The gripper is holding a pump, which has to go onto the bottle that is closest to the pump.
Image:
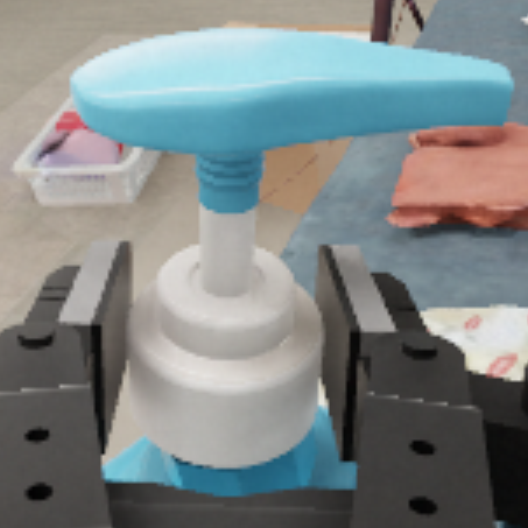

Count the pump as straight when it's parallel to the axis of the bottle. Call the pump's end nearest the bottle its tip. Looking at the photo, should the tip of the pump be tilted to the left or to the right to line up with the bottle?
To the right.
